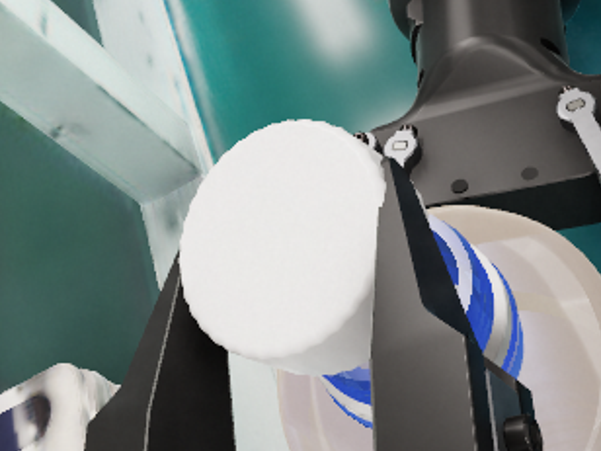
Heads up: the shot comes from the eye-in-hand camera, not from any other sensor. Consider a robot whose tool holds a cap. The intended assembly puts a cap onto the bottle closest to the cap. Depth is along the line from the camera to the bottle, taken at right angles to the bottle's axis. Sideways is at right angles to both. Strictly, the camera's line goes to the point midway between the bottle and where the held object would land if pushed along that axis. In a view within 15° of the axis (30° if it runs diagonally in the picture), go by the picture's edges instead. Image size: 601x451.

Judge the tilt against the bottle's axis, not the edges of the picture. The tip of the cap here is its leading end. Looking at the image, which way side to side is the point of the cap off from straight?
Right

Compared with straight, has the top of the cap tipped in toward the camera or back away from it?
It has tipped 3 degrees in toward the camera.

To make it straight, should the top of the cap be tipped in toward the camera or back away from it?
It should be tipped 3 degrees back away from the camera.

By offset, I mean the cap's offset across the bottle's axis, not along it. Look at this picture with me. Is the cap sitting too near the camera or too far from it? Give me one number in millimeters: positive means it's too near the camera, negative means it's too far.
-6.8 mm

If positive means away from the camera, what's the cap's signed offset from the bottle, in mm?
+6.8 mm

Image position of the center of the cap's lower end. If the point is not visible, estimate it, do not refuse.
[325, 259]

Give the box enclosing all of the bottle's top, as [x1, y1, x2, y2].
[291, 206, 472, 380]

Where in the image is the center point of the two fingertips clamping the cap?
[294, 196]

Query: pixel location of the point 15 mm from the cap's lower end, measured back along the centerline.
[273, 233]

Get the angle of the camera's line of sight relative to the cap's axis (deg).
34°

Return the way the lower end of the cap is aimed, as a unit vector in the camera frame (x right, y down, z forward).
[0.58, 0.31, 0.76]

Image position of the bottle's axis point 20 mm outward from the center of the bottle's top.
[328, 232]

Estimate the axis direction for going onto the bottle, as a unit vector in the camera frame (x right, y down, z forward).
[0.46, 0.49, 0.74]

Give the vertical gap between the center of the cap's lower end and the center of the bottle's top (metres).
0.0059 m

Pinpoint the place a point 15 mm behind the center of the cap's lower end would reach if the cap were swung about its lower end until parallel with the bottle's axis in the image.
[285, 215]

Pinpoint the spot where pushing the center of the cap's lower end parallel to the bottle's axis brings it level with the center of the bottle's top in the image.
[339, 275]
